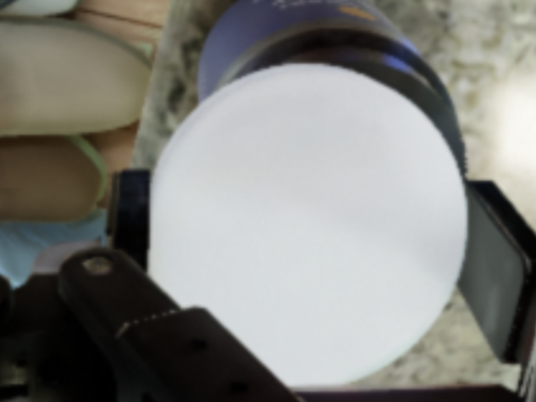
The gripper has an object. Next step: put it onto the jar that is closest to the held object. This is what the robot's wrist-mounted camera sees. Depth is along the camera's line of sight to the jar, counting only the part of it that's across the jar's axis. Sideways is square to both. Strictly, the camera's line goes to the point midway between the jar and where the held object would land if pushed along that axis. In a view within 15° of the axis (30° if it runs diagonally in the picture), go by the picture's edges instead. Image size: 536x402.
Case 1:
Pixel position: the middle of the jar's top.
[346, 187]

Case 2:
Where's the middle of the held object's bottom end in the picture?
[303, 224]

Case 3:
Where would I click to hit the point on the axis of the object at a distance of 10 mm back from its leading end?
[312, 237]

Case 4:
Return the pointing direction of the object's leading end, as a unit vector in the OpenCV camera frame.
[-0.02, -0.28, 0.96]

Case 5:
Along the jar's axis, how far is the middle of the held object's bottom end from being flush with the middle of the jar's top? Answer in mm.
14 mm

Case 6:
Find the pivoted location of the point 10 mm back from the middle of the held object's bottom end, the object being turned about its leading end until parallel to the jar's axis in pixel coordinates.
[310, 247]

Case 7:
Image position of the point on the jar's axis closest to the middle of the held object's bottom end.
[358, 216]

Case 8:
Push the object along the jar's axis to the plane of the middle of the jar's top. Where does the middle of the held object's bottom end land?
[294, 194]

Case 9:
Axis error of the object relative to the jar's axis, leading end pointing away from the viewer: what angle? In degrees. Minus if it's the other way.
12

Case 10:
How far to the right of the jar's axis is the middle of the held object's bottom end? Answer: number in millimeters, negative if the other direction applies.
-11

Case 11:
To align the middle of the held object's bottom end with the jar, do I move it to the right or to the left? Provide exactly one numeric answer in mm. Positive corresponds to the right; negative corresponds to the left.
11

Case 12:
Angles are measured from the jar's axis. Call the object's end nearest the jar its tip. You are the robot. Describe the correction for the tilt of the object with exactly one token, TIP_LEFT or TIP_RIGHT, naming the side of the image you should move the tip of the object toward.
TIP_RIGHT

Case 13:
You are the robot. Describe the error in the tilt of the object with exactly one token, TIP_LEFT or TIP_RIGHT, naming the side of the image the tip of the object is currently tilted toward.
TIP_LEFT
